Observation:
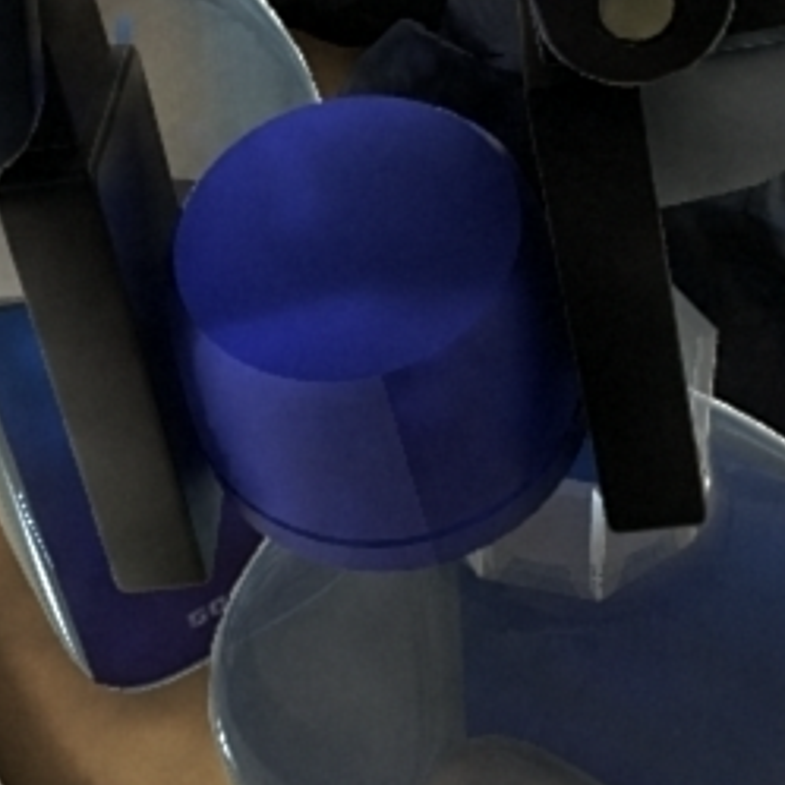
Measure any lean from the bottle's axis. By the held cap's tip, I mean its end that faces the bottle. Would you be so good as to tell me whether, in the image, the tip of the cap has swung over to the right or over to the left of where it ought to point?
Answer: It has swung 6° over to the right.
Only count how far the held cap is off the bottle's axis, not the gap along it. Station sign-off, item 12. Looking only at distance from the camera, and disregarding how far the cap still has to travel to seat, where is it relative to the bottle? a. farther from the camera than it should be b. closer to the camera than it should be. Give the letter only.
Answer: b
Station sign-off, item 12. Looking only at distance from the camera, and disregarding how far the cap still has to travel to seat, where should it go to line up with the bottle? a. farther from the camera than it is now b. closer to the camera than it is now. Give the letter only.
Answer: a
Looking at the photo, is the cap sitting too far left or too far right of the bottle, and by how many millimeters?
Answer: Too far left, 13.5 mm
